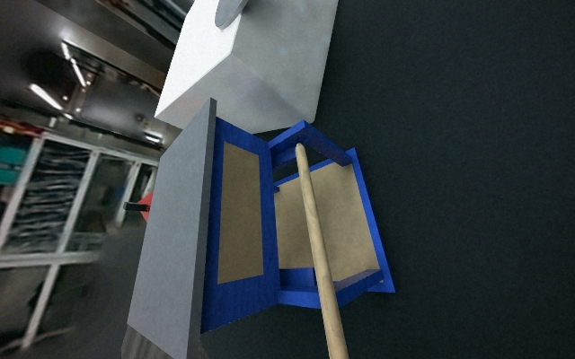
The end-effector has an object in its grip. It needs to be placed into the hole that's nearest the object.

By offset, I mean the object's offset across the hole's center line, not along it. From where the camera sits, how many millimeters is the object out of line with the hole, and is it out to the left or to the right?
3.8 mm, to the left
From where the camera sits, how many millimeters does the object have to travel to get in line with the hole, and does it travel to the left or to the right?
3.8 mm, to the right
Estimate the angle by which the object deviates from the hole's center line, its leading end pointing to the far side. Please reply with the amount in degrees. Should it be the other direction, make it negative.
11.6
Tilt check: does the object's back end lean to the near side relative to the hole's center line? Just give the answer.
Yes
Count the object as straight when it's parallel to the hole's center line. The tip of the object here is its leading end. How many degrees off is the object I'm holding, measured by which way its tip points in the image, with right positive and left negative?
-1.6°
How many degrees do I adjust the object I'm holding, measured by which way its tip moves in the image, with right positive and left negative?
1.6°
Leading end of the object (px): (299, 144)
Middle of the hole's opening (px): (302, 138)
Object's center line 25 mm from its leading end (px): (303, 166)
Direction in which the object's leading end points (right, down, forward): [-0.10, -0.83, 0.55]
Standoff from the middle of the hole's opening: 3.2 mm
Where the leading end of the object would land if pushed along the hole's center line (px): (298, 141)
